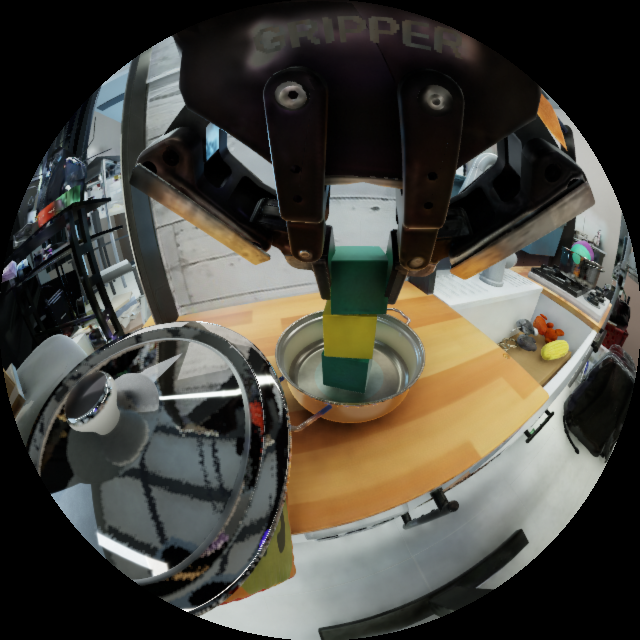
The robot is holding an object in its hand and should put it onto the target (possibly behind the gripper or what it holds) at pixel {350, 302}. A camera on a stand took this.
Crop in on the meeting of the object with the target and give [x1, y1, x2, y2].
[280, 210, 420, 350]
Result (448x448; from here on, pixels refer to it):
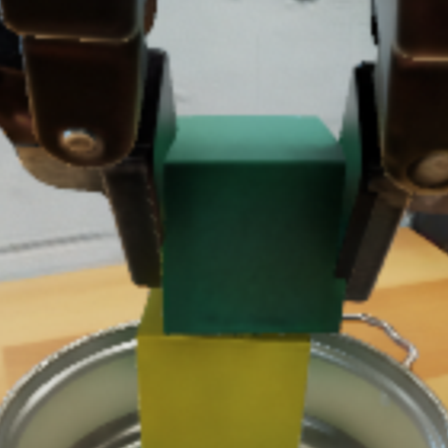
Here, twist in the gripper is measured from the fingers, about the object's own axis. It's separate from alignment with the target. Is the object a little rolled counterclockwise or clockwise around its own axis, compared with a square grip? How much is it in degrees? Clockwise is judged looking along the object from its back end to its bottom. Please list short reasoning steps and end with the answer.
Across its bottom, its midline runs from (164, 294) to (325, 293)
Square in the fingers, that would run from (164, 290) to (326, 297)
So it's rolled about 7° counterclockwise
Answer: counterclockwise, 7°
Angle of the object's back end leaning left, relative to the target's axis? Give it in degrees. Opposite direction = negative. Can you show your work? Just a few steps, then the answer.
Bottom at (245, 293)
20 mm back along its center line: (248, 187)
If it were straight, that would be at (248, 187)
The difference has a component of 0.4 px left
At about 6.01 px/mm, that's 0.4 / 6.01 = 0.1 mm
Its back end leans asin(0.1 / 20) = 0° that way
Answer: 0
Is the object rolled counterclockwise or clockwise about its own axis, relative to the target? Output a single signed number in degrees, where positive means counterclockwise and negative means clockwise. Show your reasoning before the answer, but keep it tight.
Across its bottom, its midline runs from (164, 294) to (325, 293)
Matched to the target, that would run from (164, 290) to (326, 297)
So it's rolled about 6° counterclockwise
Answer: +6
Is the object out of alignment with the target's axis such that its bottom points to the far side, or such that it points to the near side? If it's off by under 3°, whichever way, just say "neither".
neither
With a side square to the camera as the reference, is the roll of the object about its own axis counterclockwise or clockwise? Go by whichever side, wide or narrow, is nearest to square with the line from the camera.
counterclockwise
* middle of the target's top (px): (226, 297)
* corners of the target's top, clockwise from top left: (156, 260), (303, 266), (312, 343), (133, 334)
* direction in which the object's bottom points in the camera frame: [0.05, 0.84, 0.54]
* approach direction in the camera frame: [0.04, 0.85, 0.53]
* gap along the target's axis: 1.2 mm
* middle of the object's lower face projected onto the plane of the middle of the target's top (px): (245, 299)
